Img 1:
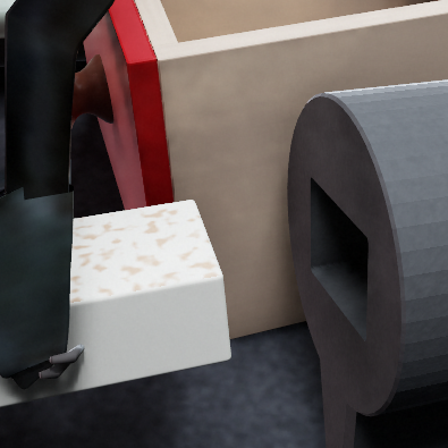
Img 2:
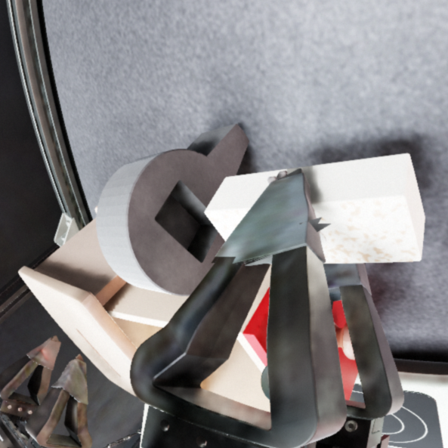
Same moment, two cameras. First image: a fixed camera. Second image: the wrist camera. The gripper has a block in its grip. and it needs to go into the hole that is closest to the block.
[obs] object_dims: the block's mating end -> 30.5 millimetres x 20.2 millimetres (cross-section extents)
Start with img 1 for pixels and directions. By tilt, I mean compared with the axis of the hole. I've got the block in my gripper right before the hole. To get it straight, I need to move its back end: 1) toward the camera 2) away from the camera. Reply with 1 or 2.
1

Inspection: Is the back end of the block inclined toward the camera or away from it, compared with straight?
The back end is inclined 5° away from the camera.

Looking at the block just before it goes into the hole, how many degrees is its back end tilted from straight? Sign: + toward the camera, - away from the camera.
-5°
